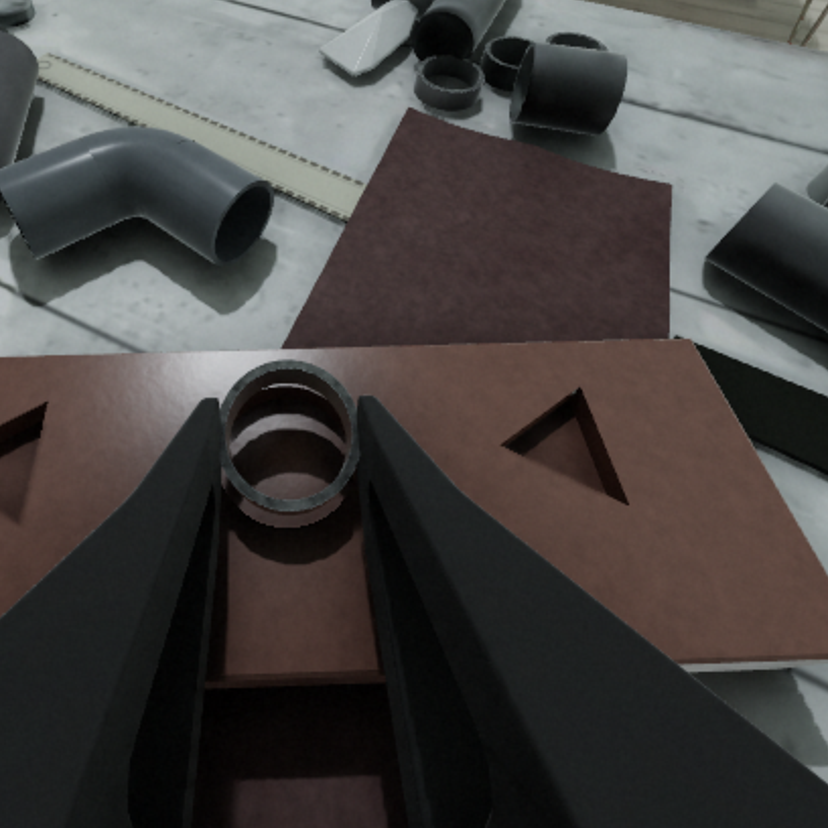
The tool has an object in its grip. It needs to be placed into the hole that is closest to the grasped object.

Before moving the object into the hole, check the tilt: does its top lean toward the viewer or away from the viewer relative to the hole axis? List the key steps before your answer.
If it were straight, the object would be seen about 21° from end-on
It's seen about 10° from end-on
Its top leans 21 - 10 = 11° toward the viewer, so its lower end points away from the viewer
Final answer: Toward

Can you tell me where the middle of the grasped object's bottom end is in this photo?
(287, 441)

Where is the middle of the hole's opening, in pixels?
(286, 451)

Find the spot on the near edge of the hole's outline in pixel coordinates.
(281, 527)

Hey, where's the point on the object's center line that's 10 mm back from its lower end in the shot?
(288, 431)

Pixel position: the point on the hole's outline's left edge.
(216, 445)

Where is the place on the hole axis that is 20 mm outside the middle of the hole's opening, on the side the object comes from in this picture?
(288, 410)

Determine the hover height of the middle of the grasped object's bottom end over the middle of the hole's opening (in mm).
2.9

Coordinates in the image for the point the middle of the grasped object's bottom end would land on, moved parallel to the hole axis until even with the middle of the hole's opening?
(287, 446)
